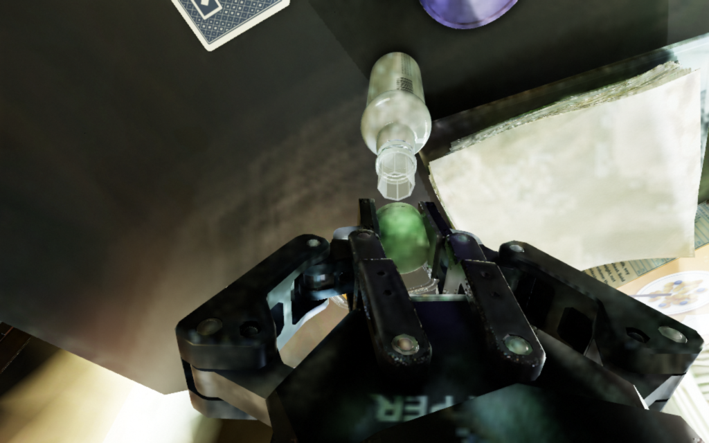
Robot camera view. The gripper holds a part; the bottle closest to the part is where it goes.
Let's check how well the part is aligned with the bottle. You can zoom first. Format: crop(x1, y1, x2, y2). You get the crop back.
crop(310, 110, 470, 270)
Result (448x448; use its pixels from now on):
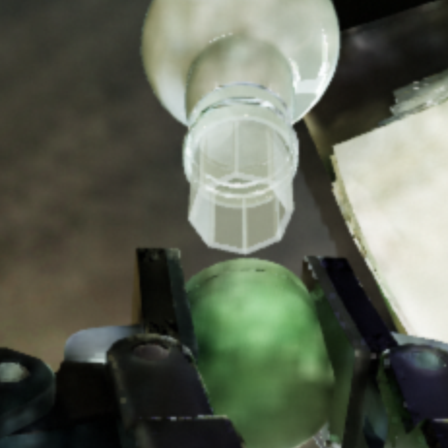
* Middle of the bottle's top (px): (240, 214)
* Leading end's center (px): (240, 317)
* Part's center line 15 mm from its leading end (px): (251, 373)
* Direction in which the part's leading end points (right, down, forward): [-0.02, -0.60, 0.80]
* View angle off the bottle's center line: 37°
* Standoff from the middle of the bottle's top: 31 mm
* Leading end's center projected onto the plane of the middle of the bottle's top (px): (240, 208)
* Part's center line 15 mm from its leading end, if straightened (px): (241, 380)

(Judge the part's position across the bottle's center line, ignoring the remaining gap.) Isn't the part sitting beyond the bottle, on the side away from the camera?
No

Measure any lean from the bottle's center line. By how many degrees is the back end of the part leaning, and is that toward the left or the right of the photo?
6°, toward the right.

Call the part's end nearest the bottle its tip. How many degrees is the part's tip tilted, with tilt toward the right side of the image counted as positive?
-6°

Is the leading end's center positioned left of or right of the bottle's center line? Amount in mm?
0 mm

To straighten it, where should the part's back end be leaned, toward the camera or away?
It should be leaned away from the camera.
